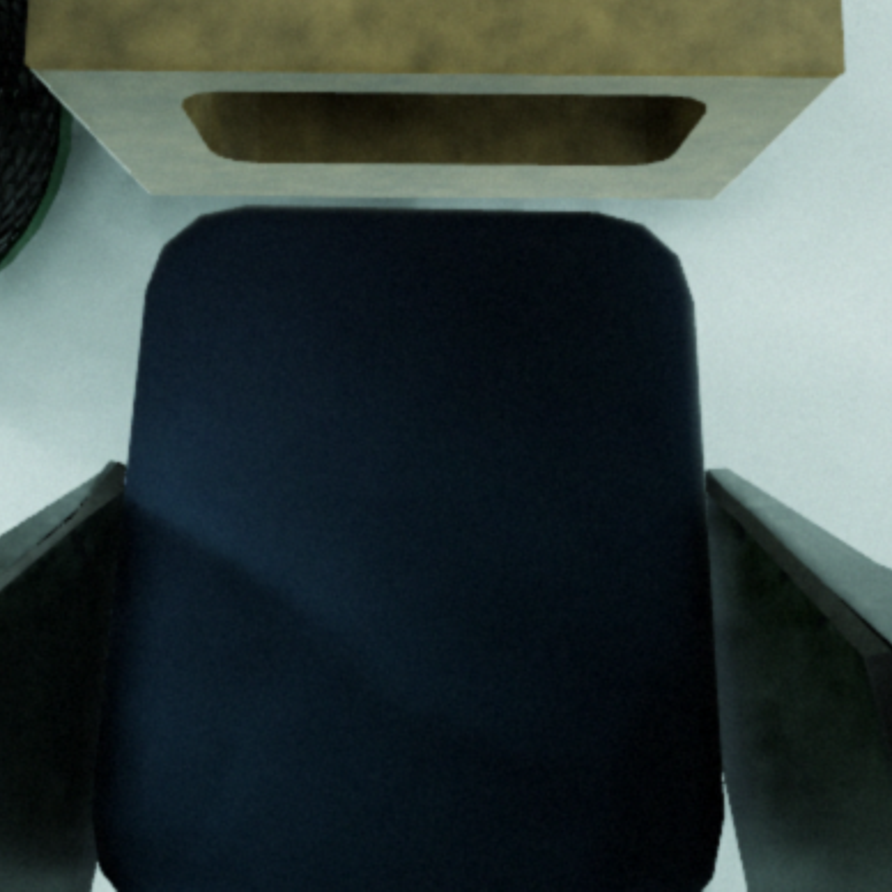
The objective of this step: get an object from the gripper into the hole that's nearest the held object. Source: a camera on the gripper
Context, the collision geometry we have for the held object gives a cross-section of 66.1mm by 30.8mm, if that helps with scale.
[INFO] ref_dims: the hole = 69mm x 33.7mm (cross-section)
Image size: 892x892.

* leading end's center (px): [422, 241]
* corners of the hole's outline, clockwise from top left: [171, 90], [718, 95], [665, 166], [217, 162]
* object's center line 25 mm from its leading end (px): [418, 428]
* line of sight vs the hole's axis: 73.1 degrees
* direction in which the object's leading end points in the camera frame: [0.01, -0.94, 0.33]
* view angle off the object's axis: 67.6 degrees
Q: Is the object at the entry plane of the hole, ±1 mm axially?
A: no
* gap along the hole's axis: 17.3 mm
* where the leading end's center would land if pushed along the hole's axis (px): [423, 113]
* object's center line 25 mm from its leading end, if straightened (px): [421, 433]
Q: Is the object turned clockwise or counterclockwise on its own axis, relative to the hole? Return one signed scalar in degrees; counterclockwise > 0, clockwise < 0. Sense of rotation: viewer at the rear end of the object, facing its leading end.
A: -0.1
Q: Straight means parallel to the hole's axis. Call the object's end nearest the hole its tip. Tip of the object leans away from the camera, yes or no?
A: Yes
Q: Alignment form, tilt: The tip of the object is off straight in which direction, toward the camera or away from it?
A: The tip is off straight by 10.8° away from the camera.
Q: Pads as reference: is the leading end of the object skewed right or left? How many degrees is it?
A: 1.0 degrees right
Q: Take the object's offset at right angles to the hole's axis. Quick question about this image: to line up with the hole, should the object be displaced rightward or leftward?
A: It should be displaced rightward.
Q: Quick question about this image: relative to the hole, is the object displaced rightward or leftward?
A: It's displaced leftward.
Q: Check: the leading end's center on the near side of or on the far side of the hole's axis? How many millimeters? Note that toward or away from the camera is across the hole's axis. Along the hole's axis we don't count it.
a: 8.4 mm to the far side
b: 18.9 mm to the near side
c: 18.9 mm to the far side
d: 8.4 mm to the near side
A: d
